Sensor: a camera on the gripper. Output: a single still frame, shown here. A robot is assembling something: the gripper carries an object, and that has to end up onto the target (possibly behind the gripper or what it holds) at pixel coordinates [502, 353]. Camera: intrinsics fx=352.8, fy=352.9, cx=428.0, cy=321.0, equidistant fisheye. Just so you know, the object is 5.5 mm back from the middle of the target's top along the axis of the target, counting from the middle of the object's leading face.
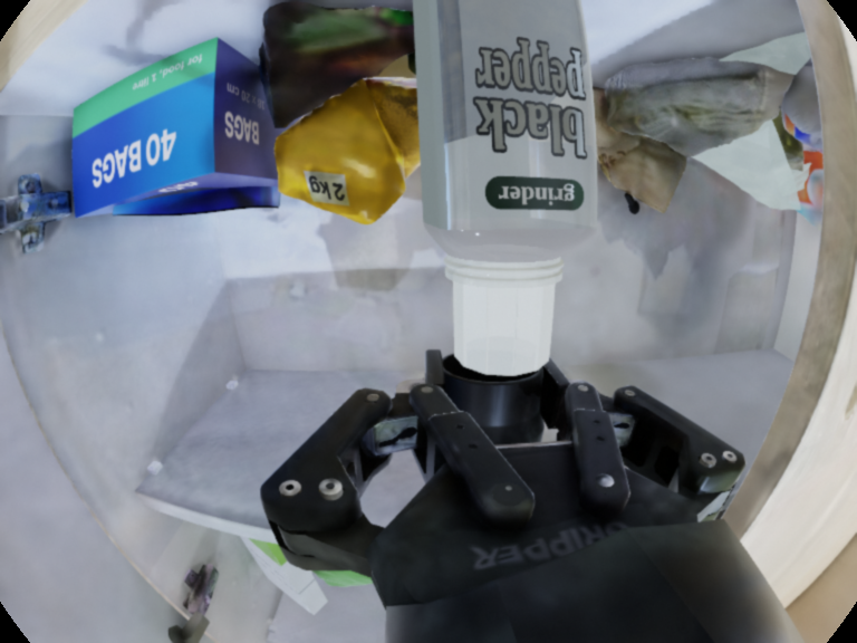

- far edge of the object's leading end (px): [492, 348]
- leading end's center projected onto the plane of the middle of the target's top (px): [491, 352]
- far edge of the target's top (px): [502, 334]
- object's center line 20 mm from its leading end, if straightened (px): [489, 401]
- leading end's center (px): [490, 363]
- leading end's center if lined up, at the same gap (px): [501, 364]
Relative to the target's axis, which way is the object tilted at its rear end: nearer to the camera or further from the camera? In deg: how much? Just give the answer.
8.1 degrees nearer
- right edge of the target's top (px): [549, 354]
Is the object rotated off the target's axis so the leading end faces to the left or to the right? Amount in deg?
0.5 degrees right
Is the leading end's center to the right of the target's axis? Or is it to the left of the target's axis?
left
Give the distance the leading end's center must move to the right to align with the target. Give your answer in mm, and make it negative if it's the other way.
5
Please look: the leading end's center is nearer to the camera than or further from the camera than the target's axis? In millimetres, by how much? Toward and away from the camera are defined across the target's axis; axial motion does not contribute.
0 mm
